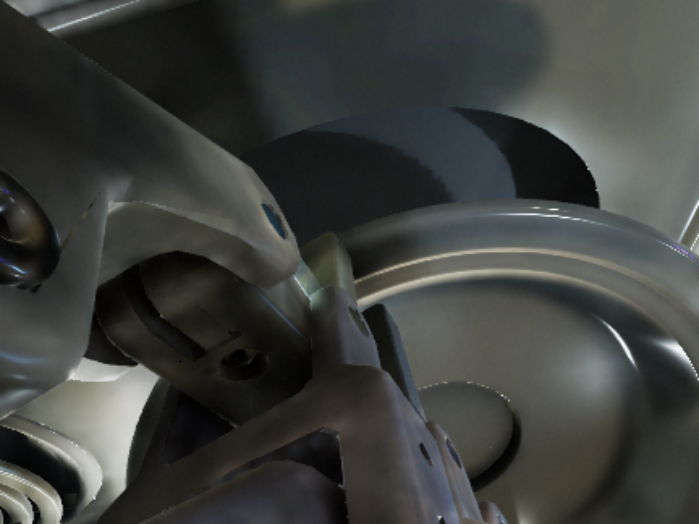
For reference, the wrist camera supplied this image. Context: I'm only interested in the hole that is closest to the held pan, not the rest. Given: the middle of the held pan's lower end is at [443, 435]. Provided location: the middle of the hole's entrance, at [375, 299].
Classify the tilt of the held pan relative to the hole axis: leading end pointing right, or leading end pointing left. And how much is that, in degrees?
right, 1 deg
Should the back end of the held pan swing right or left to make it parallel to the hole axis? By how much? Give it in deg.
right, 1 deg
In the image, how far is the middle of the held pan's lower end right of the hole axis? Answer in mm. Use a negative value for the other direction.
8.5
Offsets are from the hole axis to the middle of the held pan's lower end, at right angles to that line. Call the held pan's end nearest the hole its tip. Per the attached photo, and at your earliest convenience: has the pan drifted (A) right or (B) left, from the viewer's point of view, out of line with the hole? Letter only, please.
A
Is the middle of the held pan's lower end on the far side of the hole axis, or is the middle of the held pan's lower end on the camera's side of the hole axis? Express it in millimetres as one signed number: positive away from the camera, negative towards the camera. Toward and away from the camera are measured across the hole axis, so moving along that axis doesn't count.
11.0
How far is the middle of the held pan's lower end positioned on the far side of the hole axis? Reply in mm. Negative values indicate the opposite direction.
11.0
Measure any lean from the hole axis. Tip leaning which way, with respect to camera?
Away from the camera.
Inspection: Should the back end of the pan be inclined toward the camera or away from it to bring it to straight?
The back end should be inclined 27° away from the camera.
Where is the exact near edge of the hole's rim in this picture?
[313, 117]
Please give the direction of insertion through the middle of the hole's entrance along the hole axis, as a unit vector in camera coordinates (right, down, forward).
[-0.26, -0.83, 0.50]
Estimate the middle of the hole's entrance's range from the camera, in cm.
21.4 cm
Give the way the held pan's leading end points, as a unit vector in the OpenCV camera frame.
[-0.16, -0.52, 0.84]
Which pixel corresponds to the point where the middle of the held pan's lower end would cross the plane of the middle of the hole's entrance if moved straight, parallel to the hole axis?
[402, 308]
